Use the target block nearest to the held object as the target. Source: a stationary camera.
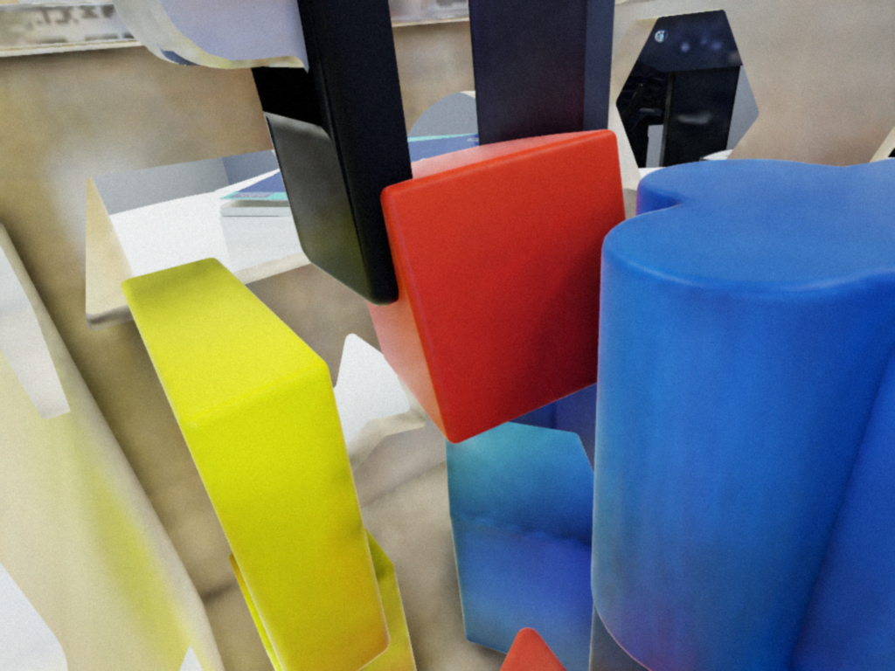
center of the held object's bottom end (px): (499, 362)
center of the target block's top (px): (515, 468)
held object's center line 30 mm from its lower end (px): (461, 165)
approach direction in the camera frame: [0.09, 0.87, 0.49]
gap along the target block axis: 29.9 mm
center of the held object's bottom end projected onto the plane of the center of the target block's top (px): (506, 499)
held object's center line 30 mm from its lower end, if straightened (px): (488, 163)
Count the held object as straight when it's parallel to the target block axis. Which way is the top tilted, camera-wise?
Away from the camera.
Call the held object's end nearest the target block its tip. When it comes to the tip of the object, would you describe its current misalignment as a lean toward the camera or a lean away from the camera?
Toward
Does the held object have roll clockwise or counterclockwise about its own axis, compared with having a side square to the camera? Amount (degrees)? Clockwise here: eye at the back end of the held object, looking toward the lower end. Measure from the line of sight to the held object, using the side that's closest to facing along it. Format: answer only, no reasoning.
counterclockwise, 23°
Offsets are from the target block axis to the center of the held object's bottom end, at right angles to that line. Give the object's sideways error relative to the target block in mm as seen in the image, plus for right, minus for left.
-2.1 mm
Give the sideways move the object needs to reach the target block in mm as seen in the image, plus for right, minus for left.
+2.1 mm
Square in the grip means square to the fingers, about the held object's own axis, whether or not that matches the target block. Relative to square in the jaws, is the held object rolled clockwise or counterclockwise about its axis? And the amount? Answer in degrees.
clockwise, 13°
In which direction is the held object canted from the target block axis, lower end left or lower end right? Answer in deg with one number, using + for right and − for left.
7
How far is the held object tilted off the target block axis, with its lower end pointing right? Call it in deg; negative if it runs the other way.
7
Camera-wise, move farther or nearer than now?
Farther
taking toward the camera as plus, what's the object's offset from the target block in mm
+7.9 mm
